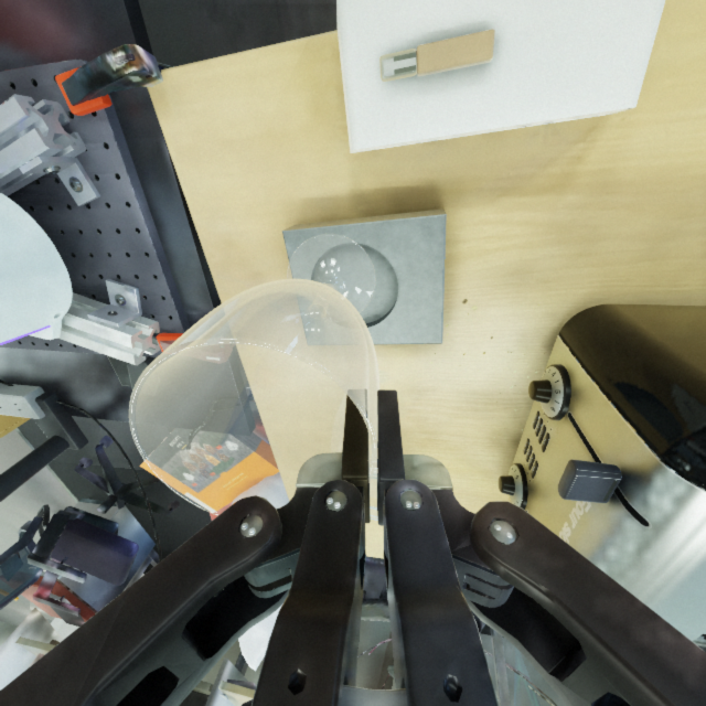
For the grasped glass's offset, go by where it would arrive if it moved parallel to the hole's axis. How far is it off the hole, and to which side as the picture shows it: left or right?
19.2 mm to the left
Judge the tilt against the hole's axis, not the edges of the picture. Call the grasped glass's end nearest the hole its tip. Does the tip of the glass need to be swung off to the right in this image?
Yes.
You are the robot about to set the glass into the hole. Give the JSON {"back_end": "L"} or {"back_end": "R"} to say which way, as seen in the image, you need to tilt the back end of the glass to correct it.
{"back_end": "L"}
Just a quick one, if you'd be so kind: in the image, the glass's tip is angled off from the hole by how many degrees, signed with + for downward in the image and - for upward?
+4°
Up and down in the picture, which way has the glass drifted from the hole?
Up
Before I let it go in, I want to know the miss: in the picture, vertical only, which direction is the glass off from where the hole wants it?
Up
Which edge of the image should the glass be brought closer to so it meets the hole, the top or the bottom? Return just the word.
bottom
